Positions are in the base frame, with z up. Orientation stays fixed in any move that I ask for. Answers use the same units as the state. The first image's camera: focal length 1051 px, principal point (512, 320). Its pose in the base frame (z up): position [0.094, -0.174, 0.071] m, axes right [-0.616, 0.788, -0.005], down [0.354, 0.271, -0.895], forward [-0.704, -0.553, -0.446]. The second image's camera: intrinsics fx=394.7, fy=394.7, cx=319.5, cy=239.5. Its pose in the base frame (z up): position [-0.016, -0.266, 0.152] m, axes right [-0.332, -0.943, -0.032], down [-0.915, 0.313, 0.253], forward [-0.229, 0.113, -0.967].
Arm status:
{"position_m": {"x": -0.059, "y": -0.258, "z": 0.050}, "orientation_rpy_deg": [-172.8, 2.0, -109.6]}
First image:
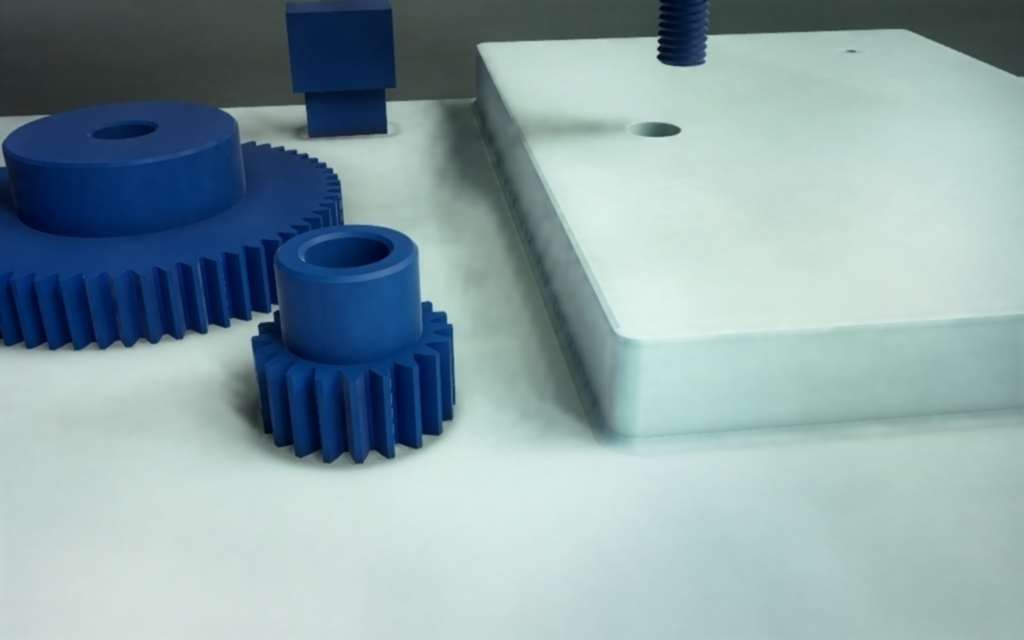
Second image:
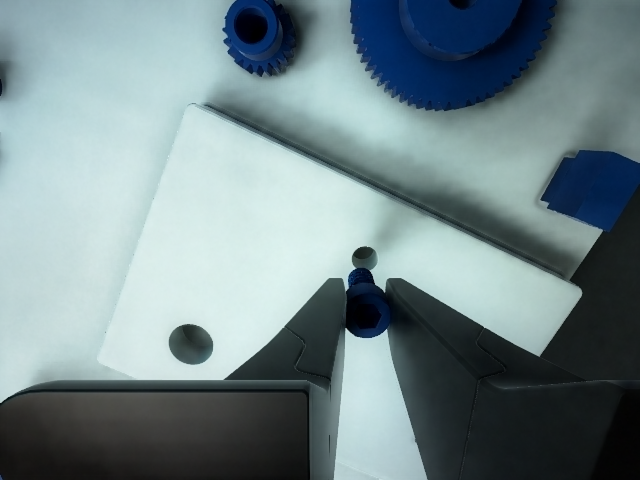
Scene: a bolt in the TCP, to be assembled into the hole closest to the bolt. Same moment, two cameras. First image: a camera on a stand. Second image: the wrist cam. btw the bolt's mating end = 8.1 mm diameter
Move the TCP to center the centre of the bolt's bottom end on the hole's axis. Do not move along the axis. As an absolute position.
{"x": -0.057, "y": -0.261, "z": 0.050}
